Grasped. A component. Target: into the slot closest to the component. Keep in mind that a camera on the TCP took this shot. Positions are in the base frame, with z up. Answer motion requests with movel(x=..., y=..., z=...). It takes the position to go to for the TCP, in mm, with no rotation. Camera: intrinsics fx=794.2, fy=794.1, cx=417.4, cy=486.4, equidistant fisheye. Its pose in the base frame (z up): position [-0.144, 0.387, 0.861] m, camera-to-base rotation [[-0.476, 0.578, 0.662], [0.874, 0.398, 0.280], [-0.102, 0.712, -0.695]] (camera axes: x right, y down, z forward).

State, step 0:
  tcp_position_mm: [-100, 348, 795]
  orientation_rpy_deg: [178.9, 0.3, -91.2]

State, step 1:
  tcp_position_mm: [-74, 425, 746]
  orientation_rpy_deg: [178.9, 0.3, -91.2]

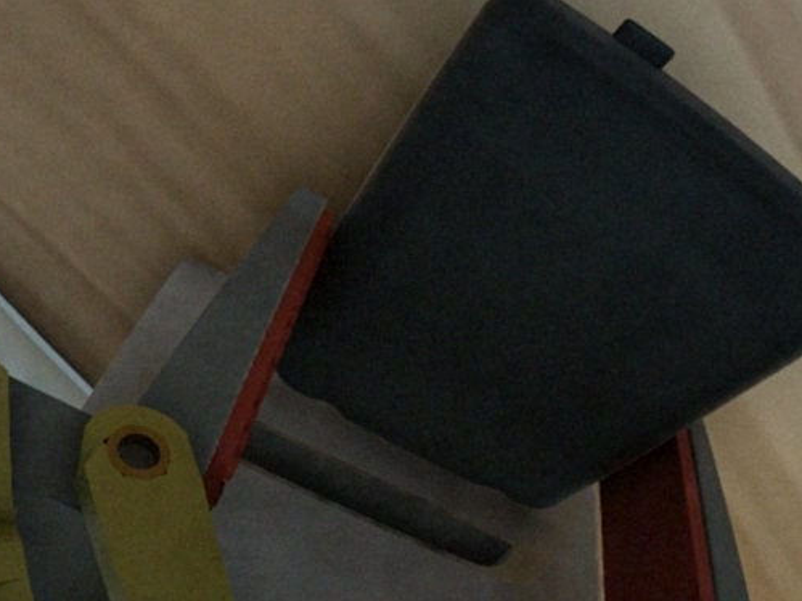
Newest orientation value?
[178.9, 0.3, -91.2]
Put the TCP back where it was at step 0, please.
movel(x=-100, y=348, z=795)
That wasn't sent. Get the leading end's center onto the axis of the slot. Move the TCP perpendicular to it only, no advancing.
movel(x=-74, y=416, z=762)
